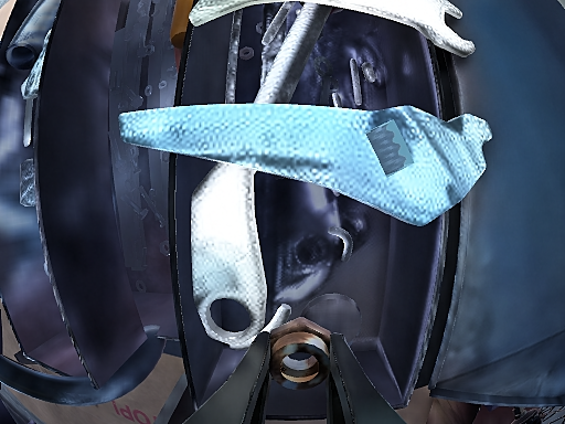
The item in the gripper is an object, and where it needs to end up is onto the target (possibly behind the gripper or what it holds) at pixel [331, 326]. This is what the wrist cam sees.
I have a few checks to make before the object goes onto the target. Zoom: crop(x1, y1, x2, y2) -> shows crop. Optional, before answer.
crop(180, 230, 370, 420)
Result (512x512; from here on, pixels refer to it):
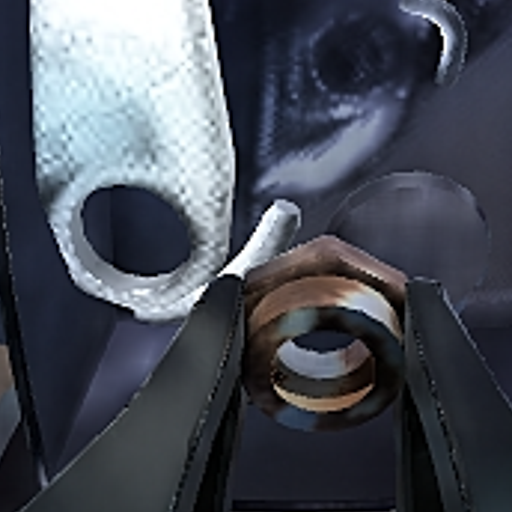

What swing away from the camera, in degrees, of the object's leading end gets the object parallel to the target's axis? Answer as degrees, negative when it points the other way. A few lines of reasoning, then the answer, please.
If it were straight, the object would be seen about 35° from end-on
It's seen about 31° from end-on
Its rear end leans 35 - 31 = 4° toward the camera, so its leading end points away from the camera
Answer: -4

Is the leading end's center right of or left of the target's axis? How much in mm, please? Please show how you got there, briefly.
Leading end at (323, 313), target at (409, 261)
Gap along the axis ≈ 19.5 mm
Pushed straight on, it lands at (320, 251)
Its miss has a component of 86.1 px left
Scale that way ≈ 5.61 px/mm
Offset = 86.1 / 5.61 = 15.3 mm
Answer: left, 15.3 mm

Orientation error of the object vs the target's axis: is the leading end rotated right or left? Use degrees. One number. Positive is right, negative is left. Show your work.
Leading end at (323, 313)
10 mm back along its center line: (323, 348)
If it were straight, that would be at (325, 352)
The difference has a component of 1.5 px left
At about 7.22 px/mm, that's 1.5 / 7.22 = 0.2 mm
Its rear end leans asin(0.2 / 10) = 1° that way, so its leading end points right
Answer: +1

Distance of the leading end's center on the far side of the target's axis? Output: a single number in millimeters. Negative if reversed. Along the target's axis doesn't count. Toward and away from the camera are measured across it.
-5.6

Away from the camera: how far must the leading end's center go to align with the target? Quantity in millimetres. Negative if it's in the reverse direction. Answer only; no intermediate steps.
+5.6
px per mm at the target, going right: 5.5
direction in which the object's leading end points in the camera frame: [0.07, -0.01, 1.00]
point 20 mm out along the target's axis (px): (427, 324)
